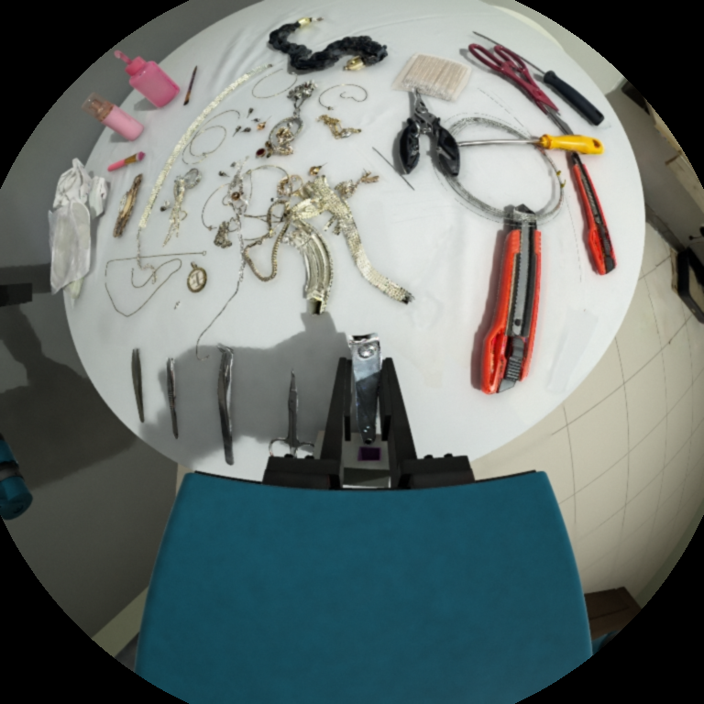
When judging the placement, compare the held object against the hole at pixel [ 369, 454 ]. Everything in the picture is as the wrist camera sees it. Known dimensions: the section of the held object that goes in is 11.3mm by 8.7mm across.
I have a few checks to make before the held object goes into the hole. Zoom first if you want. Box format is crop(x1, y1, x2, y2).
crop(320, 390, 420, 490)
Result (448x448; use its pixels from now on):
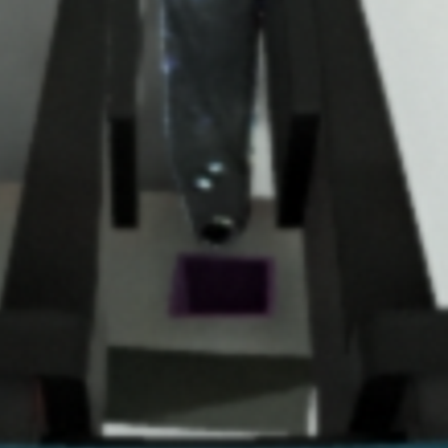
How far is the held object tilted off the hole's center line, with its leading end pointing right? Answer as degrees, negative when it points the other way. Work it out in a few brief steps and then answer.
Leading end at (216, 233)
30 mm back along its center line: (213, 76)
If it were straight, that would be at (212, 94)
The difference has a component of 1.6 px right
At about 7.39 px/mm, that's 1.6 / 7.39 = 0.2 mm
Its back end leans asin(0.2 / 30) = 0° that way
=> 0
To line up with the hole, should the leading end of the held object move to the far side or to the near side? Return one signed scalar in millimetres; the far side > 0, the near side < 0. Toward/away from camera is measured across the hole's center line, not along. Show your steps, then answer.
Leading end at (216, 233), hole at (223, 287)
Gap along the axis ≈ 1.0 mm
Pushed straight in, it lands at (216, 237)
Its miss has a component of 49.4 px to the far side
Scale that way ≈ 5.16 px/mm
Offset = 49.4 / 5.16 = 9.6 mm
=> -9.6
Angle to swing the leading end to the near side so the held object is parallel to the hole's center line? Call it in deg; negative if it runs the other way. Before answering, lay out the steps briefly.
If it were straight, the held object would be seen about 39° from end-on
It's seen about 47° from end-on
Its back end leans 47 - 39 = 8° to the far side, so its leading end points to the near side
=> -8
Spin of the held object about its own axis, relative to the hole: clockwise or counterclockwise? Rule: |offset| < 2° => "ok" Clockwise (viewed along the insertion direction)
counterclockwise
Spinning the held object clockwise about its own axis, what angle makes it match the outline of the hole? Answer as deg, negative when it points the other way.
6
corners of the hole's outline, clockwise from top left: (182, 257), (270, 261), (266, 317), (174, 312)
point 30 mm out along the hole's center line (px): (221, 150)
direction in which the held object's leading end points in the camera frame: [0.04, 0.91, 0.40]
